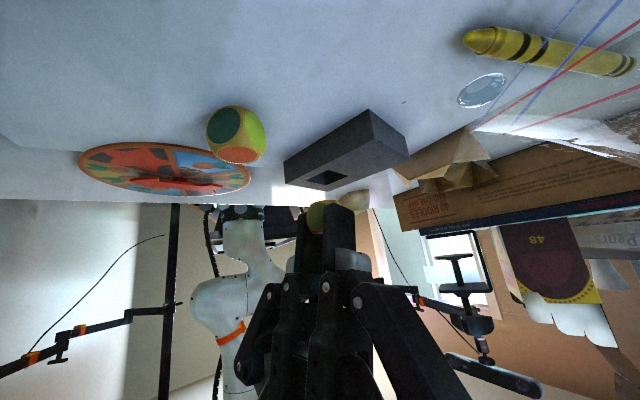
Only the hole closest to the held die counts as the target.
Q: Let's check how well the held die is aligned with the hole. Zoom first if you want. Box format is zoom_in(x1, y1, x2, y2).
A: zoom_in(290, 150, 390, 250)
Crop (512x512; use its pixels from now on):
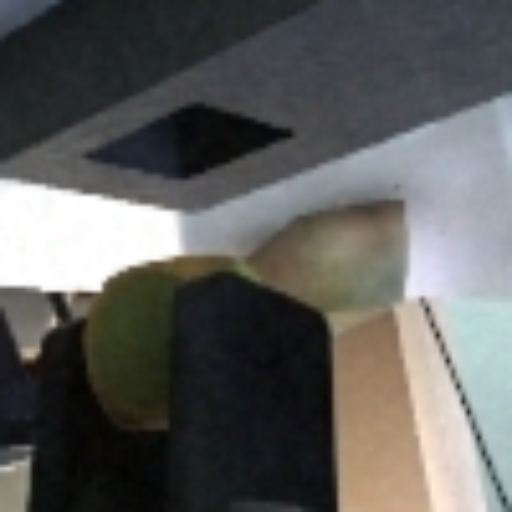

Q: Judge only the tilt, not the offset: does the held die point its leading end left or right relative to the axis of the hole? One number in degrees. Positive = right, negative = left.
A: 0.0

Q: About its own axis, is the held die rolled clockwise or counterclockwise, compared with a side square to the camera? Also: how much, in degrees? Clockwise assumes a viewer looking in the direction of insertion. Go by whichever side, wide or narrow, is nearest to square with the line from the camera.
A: Counterclockwise, 25.8°

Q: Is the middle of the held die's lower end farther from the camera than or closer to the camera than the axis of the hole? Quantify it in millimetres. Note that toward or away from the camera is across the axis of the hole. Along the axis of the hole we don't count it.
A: 0 mm

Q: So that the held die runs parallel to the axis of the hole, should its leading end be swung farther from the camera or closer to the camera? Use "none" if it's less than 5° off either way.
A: none

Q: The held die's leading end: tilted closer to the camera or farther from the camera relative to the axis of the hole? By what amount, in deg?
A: Farther, 0.6°

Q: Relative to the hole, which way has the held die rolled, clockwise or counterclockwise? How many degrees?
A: Clockwise, 15.5°

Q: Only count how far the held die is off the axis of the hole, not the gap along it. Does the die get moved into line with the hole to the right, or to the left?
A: right

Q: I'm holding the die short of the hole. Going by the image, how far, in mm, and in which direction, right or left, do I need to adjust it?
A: 4 mm, right

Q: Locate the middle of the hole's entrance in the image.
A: [189, 145]

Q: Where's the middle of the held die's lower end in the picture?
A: [176, 273]

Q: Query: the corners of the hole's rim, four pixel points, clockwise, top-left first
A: [77, 157], [195, 101], [299, 133], [184, 180]

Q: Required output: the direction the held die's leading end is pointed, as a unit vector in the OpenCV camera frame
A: [-0.12, -0.96, 0.26]

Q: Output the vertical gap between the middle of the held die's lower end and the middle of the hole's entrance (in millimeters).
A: 17 mm

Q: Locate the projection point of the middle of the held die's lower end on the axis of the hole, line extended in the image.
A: [206, 269]

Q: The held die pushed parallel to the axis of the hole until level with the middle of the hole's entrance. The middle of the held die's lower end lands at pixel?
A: [159, 150]
